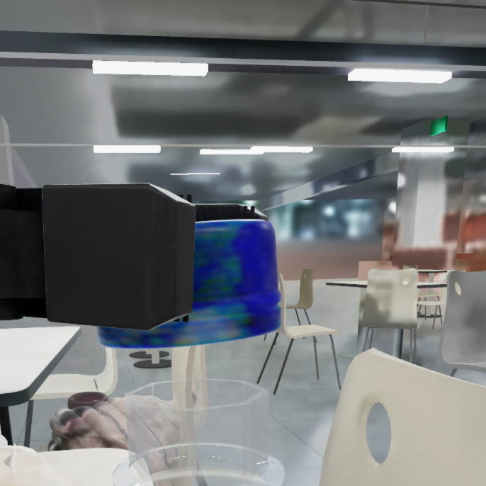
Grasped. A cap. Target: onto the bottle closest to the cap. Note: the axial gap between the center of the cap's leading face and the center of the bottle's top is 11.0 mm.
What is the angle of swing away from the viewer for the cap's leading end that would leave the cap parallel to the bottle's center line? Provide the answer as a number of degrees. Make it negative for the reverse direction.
0.5
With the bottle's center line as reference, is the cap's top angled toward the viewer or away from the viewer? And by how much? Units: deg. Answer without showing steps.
0.5° away
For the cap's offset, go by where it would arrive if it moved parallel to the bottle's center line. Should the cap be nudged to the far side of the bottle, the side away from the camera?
Yes
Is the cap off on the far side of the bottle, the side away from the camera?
No
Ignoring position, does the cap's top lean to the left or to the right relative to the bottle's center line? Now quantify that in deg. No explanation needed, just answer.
3.3° left
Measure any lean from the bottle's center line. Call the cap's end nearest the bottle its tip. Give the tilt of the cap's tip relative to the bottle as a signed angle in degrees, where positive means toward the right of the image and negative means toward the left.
+3.3°
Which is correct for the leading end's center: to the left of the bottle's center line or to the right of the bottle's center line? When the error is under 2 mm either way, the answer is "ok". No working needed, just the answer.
ok
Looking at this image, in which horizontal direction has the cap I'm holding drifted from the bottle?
To the left.
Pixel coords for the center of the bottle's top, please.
(196, 392)
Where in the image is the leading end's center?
(189, 334)
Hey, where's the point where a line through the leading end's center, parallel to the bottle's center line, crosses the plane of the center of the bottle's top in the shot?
(191, 395)
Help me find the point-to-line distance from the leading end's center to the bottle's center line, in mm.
2.8
